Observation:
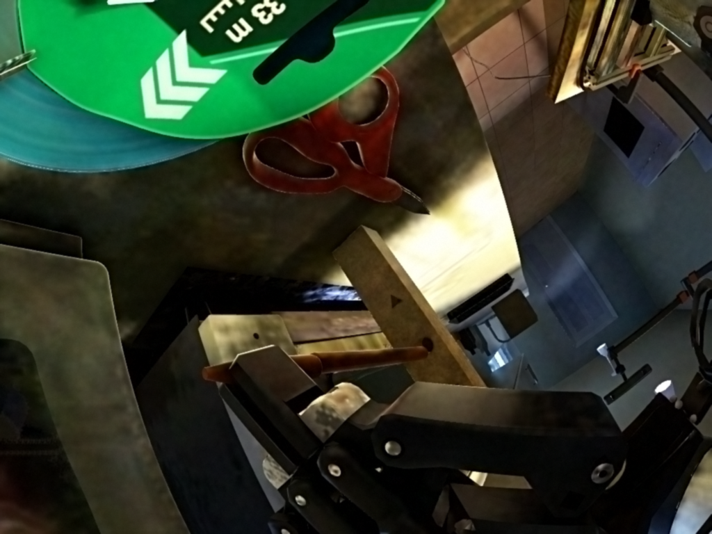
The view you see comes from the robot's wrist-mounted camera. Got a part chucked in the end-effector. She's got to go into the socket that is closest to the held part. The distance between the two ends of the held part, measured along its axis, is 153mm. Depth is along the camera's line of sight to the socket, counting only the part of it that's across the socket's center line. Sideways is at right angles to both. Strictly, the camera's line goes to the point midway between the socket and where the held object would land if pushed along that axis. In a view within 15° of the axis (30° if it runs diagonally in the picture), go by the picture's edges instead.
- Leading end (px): (423, 353)
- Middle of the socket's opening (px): (425, 345)
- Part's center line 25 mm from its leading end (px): (405, 355)
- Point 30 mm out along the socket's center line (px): (409, 350)
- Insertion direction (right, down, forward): [0.51, 0.10, 0.86]
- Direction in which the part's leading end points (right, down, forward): [0.59, 0.17, 0.79]
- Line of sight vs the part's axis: 24.9 degrees
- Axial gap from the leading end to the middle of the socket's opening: 12.2 mm
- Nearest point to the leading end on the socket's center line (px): (419, 347)
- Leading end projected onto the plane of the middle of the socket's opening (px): (428, 350)
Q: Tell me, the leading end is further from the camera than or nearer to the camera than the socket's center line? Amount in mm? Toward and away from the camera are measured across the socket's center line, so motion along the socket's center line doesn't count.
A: 1.1 mm nearer
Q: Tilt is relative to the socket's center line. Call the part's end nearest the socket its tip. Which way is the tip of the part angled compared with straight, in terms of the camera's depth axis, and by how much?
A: Toward the camera, 3.8°
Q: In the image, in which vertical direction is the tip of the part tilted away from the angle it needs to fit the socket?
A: Down
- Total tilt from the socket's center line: 7.1 degrees
